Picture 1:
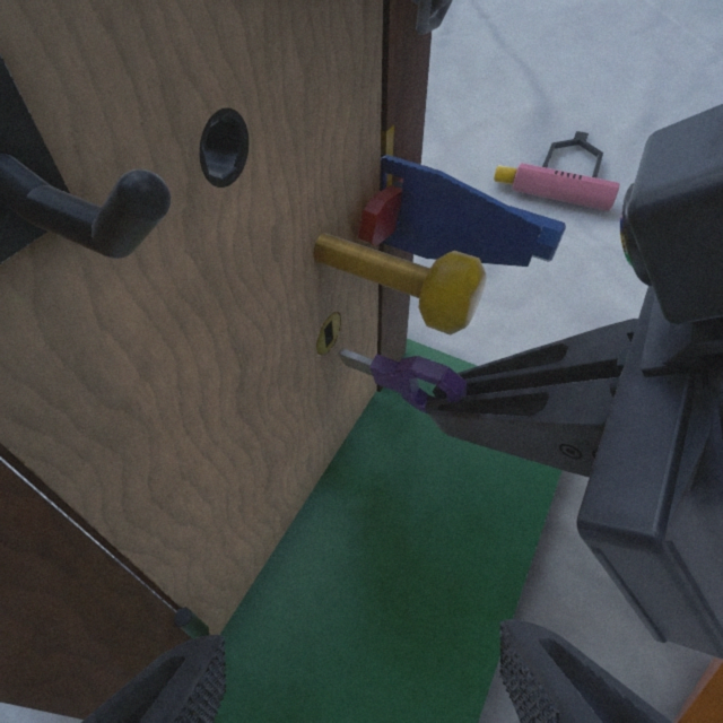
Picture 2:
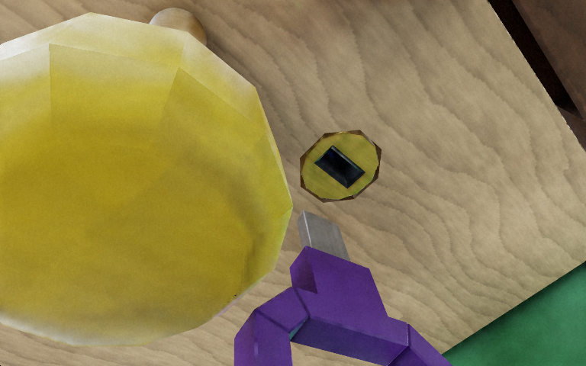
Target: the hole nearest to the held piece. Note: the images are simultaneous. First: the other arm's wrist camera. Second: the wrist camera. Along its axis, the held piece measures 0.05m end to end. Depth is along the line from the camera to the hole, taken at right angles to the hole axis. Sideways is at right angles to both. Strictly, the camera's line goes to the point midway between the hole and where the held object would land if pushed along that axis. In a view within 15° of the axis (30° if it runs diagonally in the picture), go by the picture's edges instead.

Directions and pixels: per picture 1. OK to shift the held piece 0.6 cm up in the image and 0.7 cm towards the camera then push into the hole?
Not yet. That move goes the wrong way. Tilt the held piece's rear end 3 deg down in the image and 3 deg away from the camera, pivoting on its leading end. Turn it 15 deg clockwise, as seen from its rear end. Shift the held piece 0.6 cm up in the image and 0.7 cm away from the camera. Then guide it straight in.

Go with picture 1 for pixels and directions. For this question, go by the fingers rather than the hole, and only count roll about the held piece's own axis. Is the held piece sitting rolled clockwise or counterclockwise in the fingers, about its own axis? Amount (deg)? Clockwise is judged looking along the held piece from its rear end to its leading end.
Counterclockwise, 11 deg

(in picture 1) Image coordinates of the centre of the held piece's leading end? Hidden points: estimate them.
(340, 355)

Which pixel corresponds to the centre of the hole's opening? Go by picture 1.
(328, 334)

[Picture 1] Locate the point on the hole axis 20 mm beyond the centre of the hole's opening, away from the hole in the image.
(372, 352)

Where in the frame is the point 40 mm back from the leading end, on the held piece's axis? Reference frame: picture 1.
(437, 392)

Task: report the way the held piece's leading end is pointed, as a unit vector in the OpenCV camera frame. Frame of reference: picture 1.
[-0.88, -0.33, 0.35]

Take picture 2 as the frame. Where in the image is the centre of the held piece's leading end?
(316, 217)

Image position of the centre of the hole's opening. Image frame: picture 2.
(339, 168)

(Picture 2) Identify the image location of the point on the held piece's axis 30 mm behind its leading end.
(349, 338)

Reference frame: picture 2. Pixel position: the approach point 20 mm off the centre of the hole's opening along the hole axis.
(367, 224)

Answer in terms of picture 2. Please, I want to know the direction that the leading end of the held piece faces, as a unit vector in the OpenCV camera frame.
[-0.12, -0.53, 0.84]

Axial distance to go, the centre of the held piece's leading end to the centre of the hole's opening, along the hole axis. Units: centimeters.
1.1 cm

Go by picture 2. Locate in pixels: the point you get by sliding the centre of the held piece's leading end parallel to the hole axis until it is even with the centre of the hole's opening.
(306, 188)

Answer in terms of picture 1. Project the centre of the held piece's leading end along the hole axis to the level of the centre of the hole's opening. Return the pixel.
(316, 345)

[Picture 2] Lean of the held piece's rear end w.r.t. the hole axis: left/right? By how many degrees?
Left, 2 deg

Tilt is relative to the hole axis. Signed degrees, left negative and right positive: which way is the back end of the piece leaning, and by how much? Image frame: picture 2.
-2°

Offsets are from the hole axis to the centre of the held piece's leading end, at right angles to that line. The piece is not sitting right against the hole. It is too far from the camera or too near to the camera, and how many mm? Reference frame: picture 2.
Too far from the camera, by 2 mm.

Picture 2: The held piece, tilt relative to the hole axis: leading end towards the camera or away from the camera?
Away
